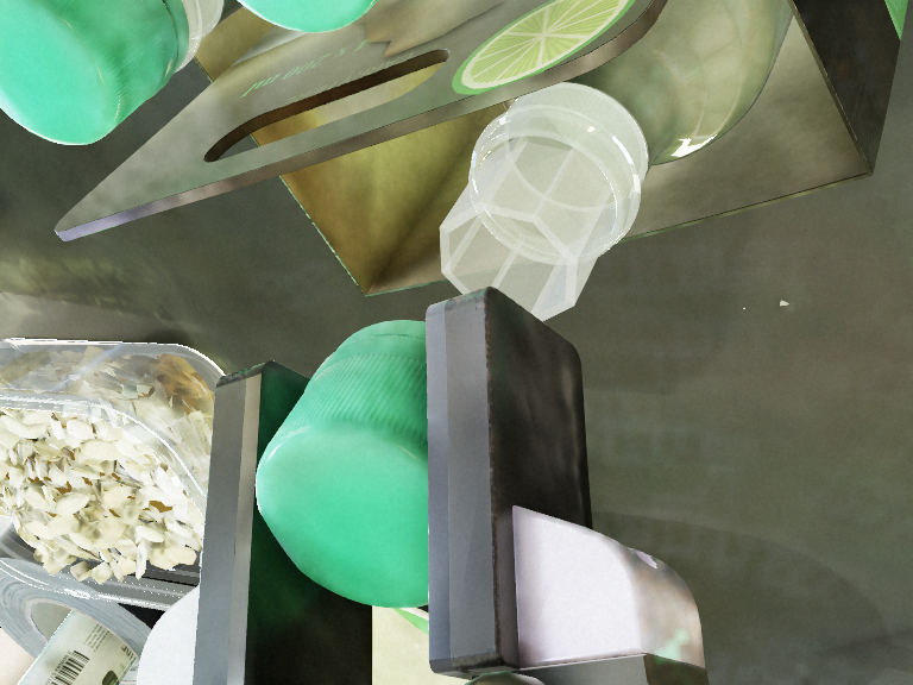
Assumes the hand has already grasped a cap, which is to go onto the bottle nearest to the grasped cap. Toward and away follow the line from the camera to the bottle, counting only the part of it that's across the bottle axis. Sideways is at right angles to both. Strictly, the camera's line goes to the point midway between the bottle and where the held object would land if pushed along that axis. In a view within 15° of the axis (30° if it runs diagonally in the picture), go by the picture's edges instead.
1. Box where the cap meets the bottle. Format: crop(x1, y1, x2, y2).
crop(200, 130, 690, 620)
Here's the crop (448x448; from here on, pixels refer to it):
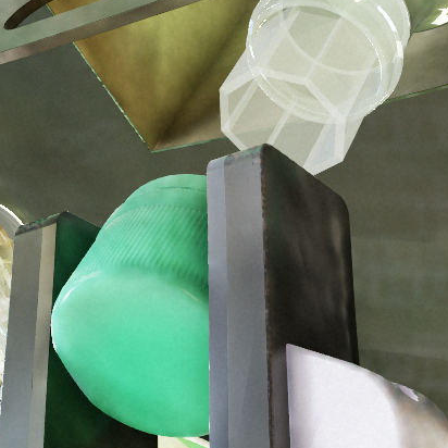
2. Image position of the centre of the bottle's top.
(280, 124)
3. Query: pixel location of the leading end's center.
(205, 256)
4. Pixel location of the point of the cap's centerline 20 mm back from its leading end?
(150, 357)
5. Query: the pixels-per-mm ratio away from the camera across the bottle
4.8
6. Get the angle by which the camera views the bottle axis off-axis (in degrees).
44 degrees
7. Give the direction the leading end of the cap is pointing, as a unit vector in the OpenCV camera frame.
[0.29, -0.53, 0.80]
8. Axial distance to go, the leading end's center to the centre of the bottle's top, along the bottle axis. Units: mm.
27.9 mm
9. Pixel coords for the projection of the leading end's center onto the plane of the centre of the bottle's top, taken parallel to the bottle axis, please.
(280, 125)
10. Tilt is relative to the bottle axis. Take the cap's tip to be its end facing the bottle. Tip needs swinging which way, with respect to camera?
Toward the camera.
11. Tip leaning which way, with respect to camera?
Away from the camera.
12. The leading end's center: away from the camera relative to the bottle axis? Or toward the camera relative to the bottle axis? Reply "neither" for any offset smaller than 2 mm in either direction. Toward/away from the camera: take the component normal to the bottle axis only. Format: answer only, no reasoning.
neither
